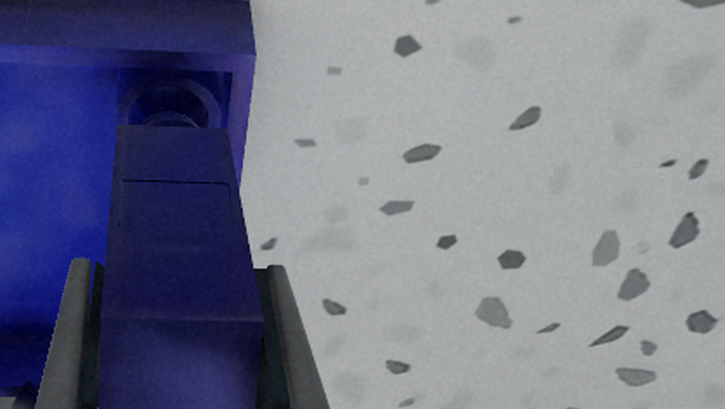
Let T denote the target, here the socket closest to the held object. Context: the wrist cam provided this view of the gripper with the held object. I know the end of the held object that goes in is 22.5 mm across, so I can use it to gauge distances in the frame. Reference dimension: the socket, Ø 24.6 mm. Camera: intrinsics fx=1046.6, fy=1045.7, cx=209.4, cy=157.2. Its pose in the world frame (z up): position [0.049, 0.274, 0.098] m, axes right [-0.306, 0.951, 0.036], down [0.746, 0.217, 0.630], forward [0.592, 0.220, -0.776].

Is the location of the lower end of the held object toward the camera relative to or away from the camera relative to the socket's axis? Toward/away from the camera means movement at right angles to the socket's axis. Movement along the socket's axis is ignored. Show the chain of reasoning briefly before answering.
Leading end at (168, 142), socket at (168, 119)
Gap along the axis ≈ 14.4 mm
Pushed straight in, it lands at (168, 113)
Its miss has a component of 5.6 px toward the camera
Scale that way ≈ 2.59 px/mm
Offset = 5.6 / 2.59 = 2.2 mm
So: Toward
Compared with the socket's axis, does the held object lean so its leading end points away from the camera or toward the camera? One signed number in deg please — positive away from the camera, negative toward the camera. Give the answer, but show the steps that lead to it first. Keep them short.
If it were straight, the held object would be seen about 38° from end-on
It's seen about 21° from end-on
Its rear end leans 38 - 21 = 17° toward the camera, so its leading end points away from the camera
So: 17
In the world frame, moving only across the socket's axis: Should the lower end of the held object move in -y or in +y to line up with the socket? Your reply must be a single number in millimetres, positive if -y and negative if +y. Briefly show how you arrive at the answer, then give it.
Move right ≈ 0.1 mm, along [-0.29, 0.96, 0.00]
Move away from the camera ≈ 2.2 mm, along [0.96, 0.29, 0.00]
y: 0.1 × 0.96 + 2.2 × 0.29 = 0.7 mm
So: -0.7
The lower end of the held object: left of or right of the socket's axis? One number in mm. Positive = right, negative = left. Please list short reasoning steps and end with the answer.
Leading end at (168, 142), socket at (168, 119)
Gap along the axis ≈ 14.4 mm
Pushed straight in, it lands at (168, 113)
Its miss has a component of 0.2 px left
Scale that way ≈ 3.24 px/mm
Offset = 0.2 / 3.24 = 0.1 mm
So: -0.1
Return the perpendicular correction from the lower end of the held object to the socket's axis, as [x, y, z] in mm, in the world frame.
[2.1, 0.7, 0.0]
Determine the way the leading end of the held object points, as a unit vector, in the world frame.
[0.28, 0.07, -0.96]
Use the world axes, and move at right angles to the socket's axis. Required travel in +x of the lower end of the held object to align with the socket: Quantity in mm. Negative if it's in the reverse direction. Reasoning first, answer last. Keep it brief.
Move right ≈ 0.1 mm, along [-0.29, 0.96, 0.00]
Move away from the camera ≈ 2.2 mm, along [0.96, 0.29, 0.00]
x: 0.1 × -0.29 + 2.2 × 0.96 = 2.1 mm
So: 2.1
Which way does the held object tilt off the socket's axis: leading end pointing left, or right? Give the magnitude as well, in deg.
1° left
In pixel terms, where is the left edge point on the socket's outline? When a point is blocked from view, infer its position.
(127, 119)
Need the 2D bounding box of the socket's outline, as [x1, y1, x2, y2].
[127, 86, 208, 150]
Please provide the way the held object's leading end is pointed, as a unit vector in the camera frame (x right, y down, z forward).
[-0.05, -0.38, 0.92]
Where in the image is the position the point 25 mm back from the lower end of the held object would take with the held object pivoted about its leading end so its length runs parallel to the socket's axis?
(168, 198)
